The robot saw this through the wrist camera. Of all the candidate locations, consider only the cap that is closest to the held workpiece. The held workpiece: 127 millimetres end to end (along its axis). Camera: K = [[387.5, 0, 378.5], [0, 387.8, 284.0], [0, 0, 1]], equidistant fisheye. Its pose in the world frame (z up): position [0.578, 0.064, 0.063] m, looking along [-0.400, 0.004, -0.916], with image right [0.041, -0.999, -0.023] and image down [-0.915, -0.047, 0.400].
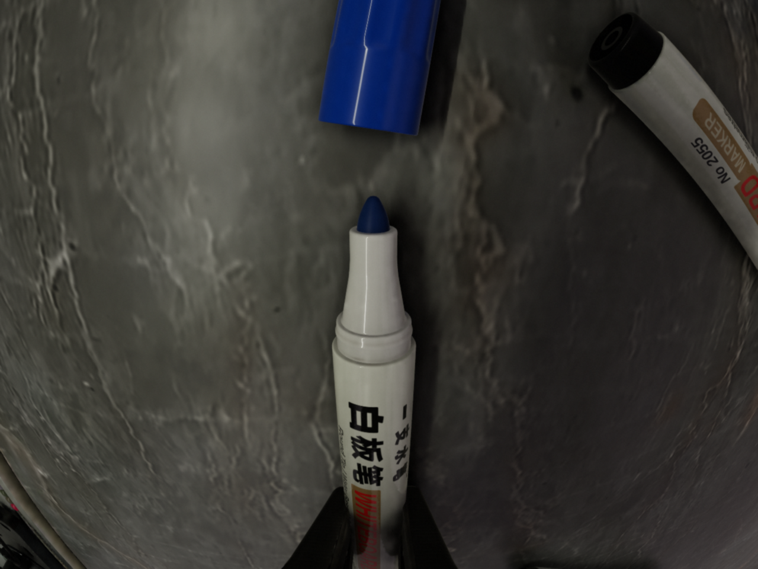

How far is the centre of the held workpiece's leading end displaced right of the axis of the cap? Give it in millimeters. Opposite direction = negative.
+2.2

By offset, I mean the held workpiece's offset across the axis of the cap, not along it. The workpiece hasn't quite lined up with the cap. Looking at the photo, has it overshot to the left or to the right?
It has overshot to the right.

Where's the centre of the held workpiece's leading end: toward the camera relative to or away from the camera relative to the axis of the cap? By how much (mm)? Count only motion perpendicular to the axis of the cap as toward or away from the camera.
Hard to tell from this view: probably between 11.0 mm toward and 12.0 mm away. I'd look again from closer, or from another side.

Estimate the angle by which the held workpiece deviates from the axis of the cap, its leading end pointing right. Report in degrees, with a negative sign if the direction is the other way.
-9.1

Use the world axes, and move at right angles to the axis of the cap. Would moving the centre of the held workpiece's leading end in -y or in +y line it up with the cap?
+y

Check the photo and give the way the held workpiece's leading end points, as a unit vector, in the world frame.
[1.00, 0.04, -0.01]

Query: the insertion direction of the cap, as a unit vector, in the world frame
[0.99, -0.12, 0.00]

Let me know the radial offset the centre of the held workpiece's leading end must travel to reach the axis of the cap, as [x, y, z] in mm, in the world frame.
[0.3, 2.3, -1.9]
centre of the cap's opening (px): [367, 127]
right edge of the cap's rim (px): [411, 134]
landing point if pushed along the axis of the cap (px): [384, 130]
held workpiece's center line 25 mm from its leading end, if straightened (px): [349, 346]
